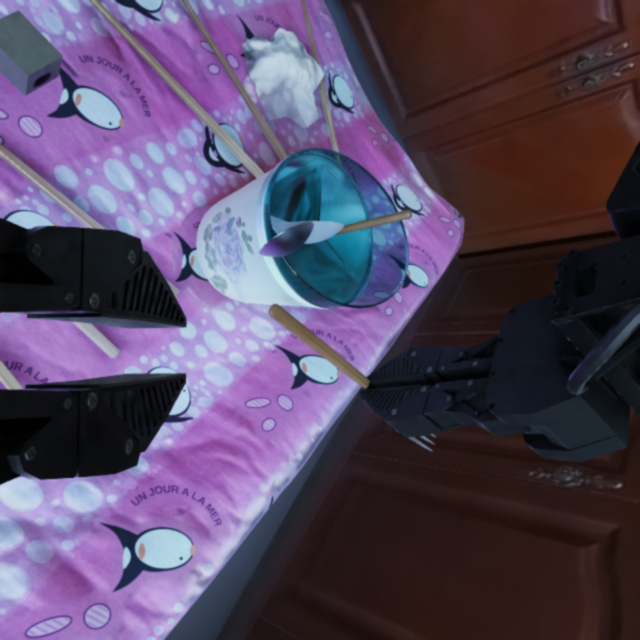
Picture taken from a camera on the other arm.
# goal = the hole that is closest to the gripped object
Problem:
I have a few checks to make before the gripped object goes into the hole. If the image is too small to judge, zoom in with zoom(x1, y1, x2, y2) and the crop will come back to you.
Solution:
zoom(10, 20, 370, 380)
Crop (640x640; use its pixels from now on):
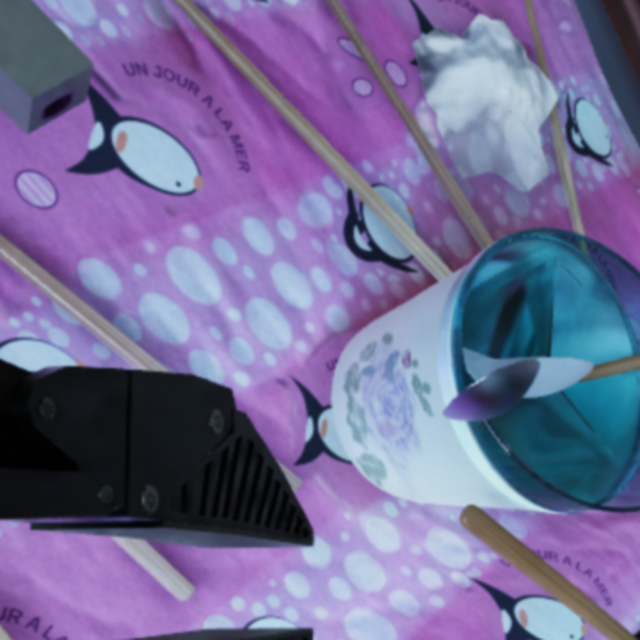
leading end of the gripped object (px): (464, 511)
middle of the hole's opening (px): (57, 106)
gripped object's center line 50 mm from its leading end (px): (548, 579)
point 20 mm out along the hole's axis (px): (106, 155)
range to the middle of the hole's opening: 35.6 cm
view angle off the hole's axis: 70.8 degrees
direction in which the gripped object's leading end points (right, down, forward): [-0.69, -0.59, -0.42]
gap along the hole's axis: 198.0 mm
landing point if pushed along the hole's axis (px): (55, 104)
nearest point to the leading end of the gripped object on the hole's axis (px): (463, 510)
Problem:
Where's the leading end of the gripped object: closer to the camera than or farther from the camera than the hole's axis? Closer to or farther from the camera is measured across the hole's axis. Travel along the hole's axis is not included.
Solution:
closer
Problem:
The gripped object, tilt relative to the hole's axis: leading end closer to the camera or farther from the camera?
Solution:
closer
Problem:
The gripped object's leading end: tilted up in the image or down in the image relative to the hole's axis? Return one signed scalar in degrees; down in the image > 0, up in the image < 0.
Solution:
5.5
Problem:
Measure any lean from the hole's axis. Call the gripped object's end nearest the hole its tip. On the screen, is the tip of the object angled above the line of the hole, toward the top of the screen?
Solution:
No
